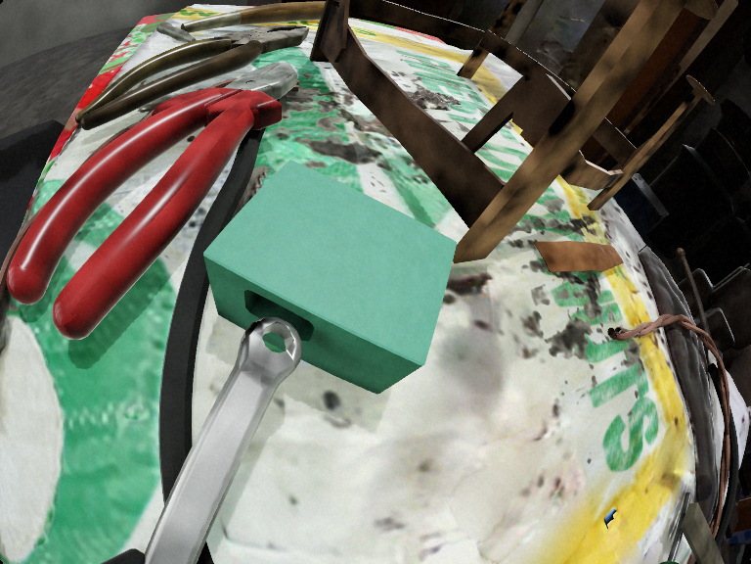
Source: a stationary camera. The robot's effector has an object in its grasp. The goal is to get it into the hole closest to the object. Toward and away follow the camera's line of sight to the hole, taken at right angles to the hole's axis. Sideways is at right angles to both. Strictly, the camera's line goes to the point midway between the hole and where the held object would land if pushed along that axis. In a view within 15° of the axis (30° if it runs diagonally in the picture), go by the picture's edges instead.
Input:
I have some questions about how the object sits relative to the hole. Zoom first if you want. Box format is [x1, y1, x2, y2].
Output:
[120, 230, 430, 540]
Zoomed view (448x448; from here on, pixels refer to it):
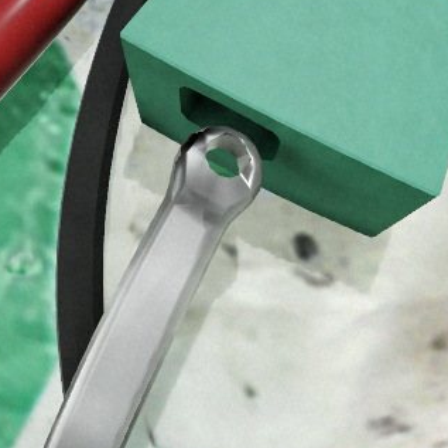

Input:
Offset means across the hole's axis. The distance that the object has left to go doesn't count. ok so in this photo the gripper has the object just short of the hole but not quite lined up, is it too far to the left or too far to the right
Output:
too far to the right

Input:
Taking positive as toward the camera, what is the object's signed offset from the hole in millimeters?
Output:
+4.4 mm

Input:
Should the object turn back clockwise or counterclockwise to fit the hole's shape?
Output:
counterclockwise

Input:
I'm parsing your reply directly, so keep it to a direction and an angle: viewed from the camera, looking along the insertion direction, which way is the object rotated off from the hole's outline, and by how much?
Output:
clockwise 10°

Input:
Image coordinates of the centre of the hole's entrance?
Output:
(227, 126)

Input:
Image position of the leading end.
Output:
(237, 136)

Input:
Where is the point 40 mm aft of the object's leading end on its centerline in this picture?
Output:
(121, 362)

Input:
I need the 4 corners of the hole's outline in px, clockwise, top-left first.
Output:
(178, 81), (282, 135), (272, 165), (181, 117)

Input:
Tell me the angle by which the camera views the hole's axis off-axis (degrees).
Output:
68 degrees

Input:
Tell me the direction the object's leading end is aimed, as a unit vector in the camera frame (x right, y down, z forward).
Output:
[0.33, -0.75, 0.57]

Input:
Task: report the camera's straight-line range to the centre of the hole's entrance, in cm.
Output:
8.2 cm

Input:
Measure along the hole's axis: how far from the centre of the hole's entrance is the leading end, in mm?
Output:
2.6 mm

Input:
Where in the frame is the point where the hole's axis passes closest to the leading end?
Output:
(220, 138)

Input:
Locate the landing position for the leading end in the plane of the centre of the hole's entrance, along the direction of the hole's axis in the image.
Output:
(244, 124)

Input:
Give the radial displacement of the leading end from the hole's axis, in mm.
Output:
5.0 mm
